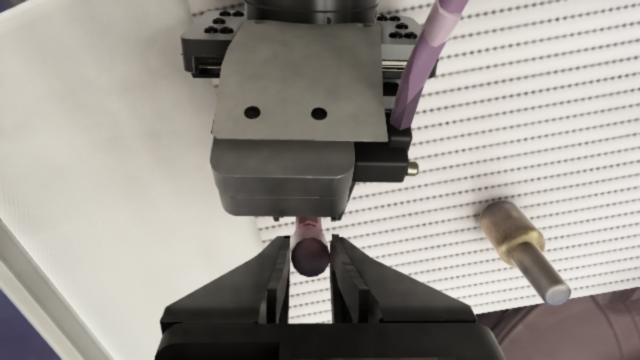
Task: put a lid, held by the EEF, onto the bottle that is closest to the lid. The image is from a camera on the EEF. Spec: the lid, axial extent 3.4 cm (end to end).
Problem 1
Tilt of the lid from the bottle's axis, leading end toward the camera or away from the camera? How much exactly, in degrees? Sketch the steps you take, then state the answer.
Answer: Leading end at [308, 243]
30 mm back along its center line: [310, 256]
If it were straight, that would be at [309, 287]
The difference has a component of 27.0 px toward the camera
At about 2.19 px/mm, that's 27.0 / 2.19 = 12.3 mm
Its back end leans asin(12.3 / 30) = 24° that way, so its leading end points away from the camera
Answer: Away, 24°
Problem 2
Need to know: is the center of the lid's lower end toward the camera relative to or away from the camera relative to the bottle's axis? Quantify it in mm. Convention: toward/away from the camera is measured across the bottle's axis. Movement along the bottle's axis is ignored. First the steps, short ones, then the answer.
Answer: Leading end at [308, 243], bottle at [308, 232]
Gap along the axis ≈ 14.4 mm
Pushed straight on, it lands at [307, 226]
Its miss has a component of 5.5 px toward the camera
Scale that way ≈ 1.84 px/mm
Offset = 5.5 / 1.84 = 3.0 mm
Answer: Toward, 3.0 mm
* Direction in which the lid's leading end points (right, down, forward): [-0.05, -0.01, 1.00]
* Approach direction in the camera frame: [-0.04, -0.43, 0.90]
